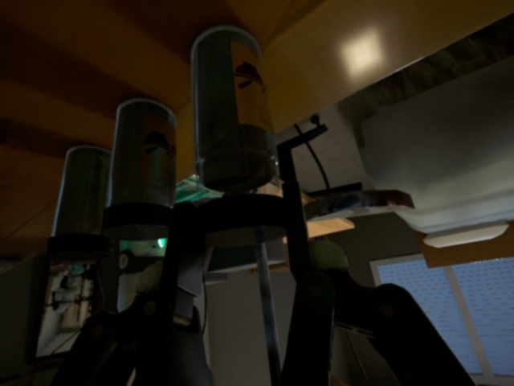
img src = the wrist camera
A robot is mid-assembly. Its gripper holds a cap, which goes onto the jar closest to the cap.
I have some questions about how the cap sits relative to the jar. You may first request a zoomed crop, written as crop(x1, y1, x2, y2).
crop(160, 110, 310, 260)
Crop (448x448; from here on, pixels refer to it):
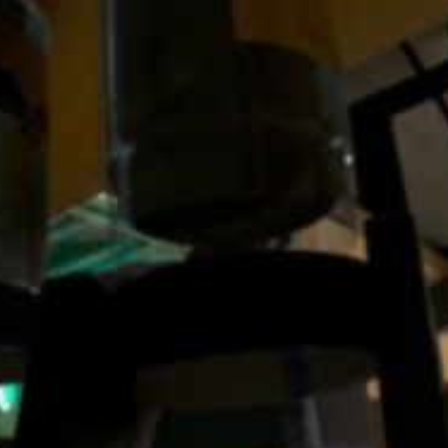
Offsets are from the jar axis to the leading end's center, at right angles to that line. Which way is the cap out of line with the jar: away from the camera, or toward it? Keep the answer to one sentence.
It is out of line away from the camera.
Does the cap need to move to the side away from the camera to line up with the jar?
No
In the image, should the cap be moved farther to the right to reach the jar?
No
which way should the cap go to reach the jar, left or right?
left
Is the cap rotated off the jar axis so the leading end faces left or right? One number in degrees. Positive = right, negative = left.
0
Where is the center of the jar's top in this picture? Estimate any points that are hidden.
[231, 203]
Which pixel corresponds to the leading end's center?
[245, 300]
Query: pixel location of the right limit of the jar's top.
[343, 193]
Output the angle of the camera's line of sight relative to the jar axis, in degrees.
65°
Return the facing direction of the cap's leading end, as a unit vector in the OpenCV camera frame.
[-0.11, -0.93, 0.35]
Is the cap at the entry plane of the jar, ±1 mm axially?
No
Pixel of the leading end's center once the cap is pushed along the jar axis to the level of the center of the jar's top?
[236, 207]
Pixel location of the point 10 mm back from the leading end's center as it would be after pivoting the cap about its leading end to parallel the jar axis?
[251, 363]
